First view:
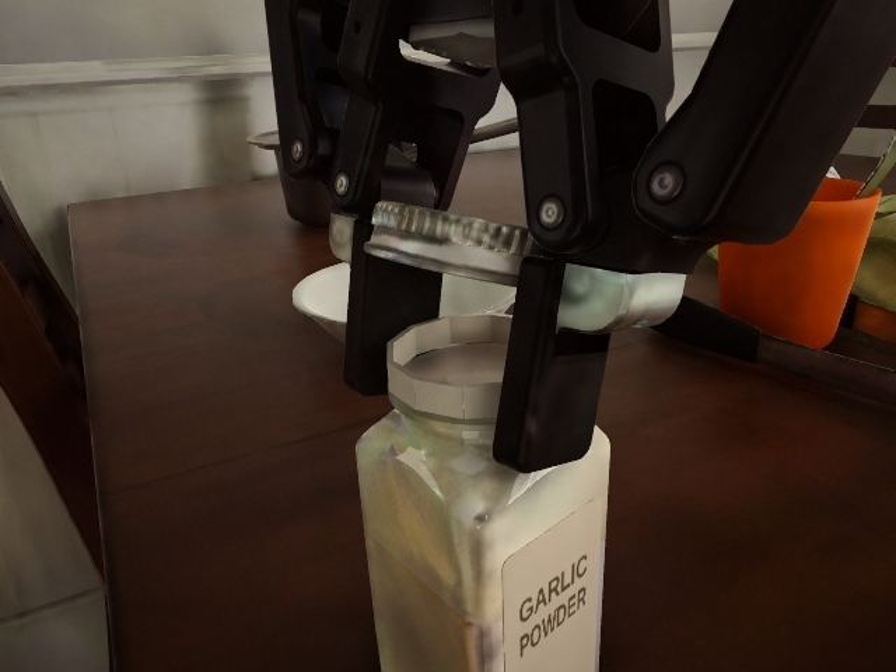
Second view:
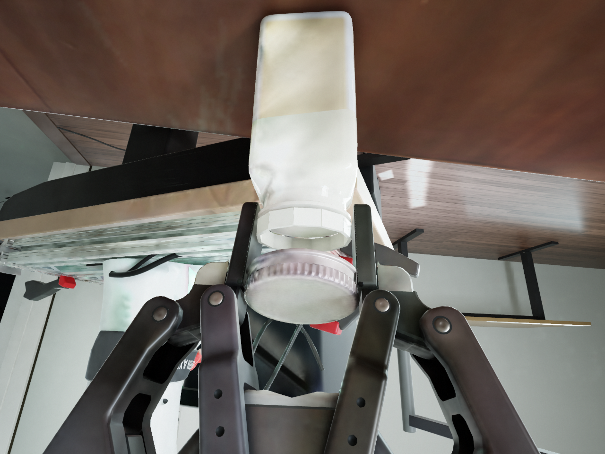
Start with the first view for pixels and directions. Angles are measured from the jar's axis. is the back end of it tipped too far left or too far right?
right
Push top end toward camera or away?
toward
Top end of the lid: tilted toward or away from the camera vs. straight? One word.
away
